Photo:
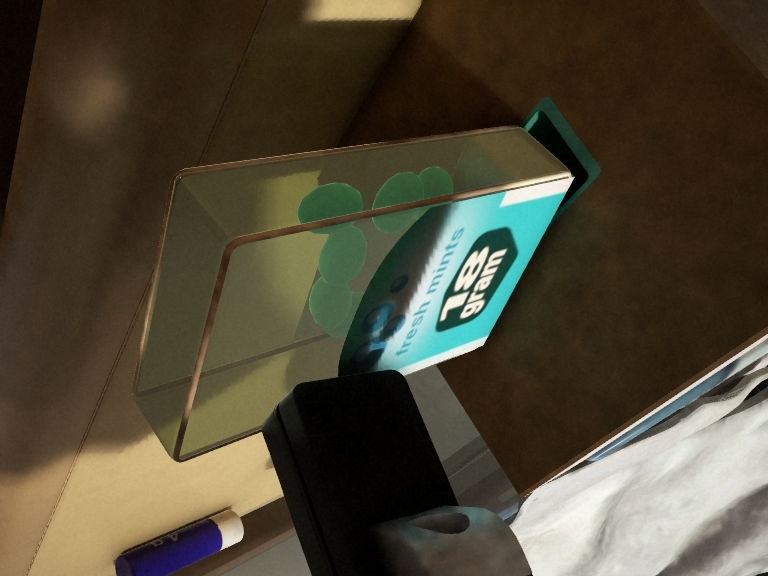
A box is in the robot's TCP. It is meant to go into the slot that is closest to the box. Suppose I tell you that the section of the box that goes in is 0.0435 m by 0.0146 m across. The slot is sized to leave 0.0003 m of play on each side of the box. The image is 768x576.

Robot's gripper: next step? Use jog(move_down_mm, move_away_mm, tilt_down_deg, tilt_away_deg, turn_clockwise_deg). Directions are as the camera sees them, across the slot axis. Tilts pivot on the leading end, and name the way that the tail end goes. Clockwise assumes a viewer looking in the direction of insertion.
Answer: jog(-4.2, 0.5, 1, 0, 14)
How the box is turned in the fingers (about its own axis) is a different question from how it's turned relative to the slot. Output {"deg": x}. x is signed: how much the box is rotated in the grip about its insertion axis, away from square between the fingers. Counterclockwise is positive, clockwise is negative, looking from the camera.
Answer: {"deg": 16}
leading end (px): [500, 241]
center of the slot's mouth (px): [496, 219]
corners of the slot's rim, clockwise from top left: [540, 107], [592, 174], [459, 314], [420, 255]
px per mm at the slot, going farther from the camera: 4.0
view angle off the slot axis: 42°
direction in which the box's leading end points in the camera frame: [0.74, -0.22, 0.64]
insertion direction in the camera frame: [0.74, -0.23, 0.63]
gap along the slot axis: 1.2 mm
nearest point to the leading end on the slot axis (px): [492, 220]
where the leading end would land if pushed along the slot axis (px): [504, 240]
